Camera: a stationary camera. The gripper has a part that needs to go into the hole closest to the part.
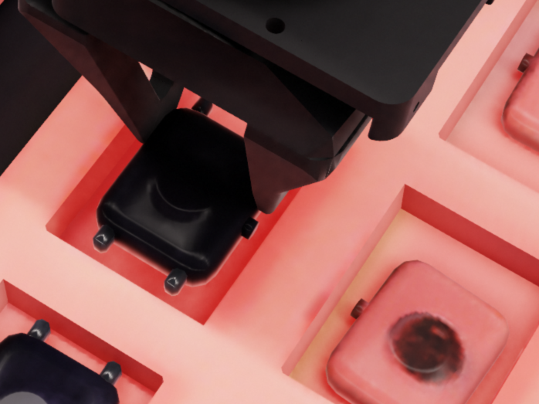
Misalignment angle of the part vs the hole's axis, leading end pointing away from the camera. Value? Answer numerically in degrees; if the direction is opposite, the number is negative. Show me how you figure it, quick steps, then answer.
If it were straight, the part would be seen about 25° from end-on
It's seen about 26° from end-on
Its rear end leans 26 - 25 = 1° away from the camera, so its leading end points toward the camera
Answer: -1
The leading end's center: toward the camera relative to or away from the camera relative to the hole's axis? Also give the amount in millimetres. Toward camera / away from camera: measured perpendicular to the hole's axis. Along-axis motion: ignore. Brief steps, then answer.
Leading end at (188, 201), hole at (191, 185)
Gap along the axis ≈ 1.1 mm
Pushed straight in, it lands at (188, 203)
Its miss has a component of 18.3 px toward the camera
Scale that way ≈ 3.54 px/mm
Offset = 18.3 / 3.54 = 5.2 mm
Answer: 5.2 mm toward
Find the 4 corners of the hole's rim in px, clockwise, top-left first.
(180, 53), (333, 143), (202, 328), (42, 228)
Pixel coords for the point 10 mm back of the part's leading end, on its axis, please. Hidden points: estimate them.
(189, 183)
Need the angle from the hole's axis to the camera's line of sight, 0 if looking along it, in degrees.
26
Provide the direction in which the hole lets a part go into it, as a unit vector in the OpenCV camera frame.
[-0.08, 0.46, 0.89]
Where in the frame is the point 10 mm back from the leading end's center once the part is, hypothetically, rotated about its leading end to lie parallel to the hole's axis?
(188, 184)
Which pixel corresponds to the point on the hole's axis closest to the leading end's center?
(191, 183)
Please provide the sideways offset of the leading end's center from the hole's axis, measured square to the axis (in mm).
5.2
